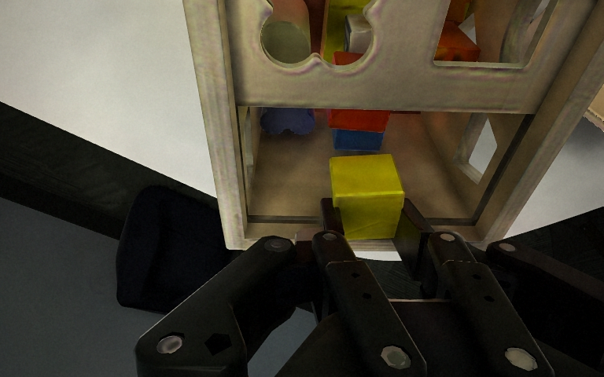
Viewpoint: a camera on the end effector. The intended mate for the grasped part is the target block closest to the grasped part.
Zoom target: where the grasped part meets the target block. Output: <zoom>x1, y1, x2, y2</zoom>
<zoom>240, 90, 450, 300</zoom>
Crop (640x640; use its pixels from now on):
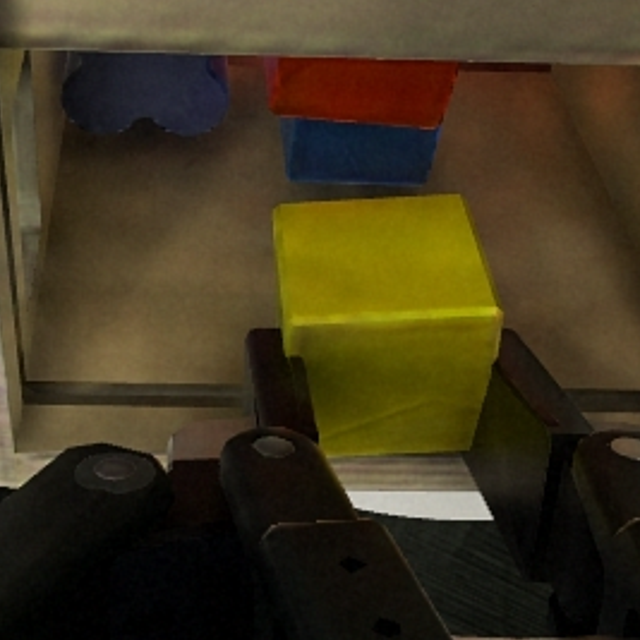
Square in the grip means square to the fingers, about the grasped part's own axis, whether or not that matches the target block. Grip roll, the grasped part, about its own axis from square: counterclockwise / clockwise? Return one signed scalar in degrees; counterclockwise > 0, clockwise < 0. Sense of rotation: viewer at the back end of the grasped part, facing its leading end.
6
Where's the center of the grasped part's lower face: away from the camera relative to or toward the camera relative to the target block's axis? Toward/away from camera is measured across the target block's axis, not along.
toward
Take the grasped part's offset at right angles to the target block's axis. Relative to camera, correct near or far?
Far
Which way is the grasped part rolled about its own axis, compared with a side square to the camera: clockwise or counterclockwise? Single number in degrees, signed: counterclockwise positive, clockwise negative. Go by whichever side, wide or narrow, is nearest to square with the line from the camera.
-10
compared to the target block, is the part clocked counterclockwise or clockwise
counterclockwise
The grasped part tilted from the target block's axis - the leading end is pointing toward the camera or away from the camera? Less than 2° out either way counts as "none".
none
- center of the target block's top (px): (368, 125)
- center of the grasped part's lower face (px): (365, 269)
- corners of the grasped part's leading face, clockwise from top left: (272, 201), (467, 190), (449, 330), (275, 339)
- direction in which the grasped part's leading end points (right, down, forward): [0.00, -0.66, 0.75]
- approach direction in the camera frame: [0.00, -0.67, 0.74]
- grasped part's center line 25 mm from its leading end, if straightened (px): (387, 378)
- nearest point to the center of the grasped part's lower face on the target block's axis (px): (403, 273)
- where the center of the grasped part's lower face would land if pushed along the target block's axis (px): (336, 121)
